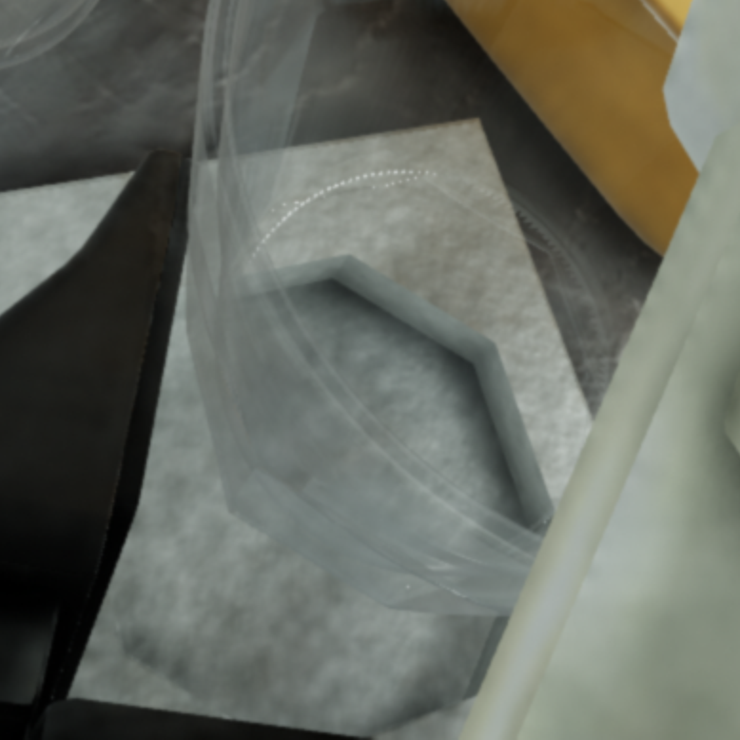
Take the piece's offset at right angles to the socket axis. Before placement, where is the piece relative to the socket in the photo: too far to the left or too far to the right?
It's too far to the right.
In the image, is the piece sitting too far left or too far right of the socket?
Right
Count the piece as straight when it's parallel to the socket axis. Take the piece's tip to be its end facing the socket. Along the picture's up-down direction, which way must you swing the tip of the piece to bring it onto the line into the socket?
Downward
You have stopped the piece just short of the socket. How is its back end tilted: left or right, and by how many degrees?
Left, 2.3°
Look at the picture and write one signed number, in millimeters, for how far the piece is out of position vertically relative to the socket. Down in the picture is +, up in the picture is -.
-13.3 mm
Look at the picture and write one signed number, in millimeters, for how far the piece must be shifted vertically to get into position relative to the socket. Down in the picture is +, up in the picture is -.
+13.3 mm
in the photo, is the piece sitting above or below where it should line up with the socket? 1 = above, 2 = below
1
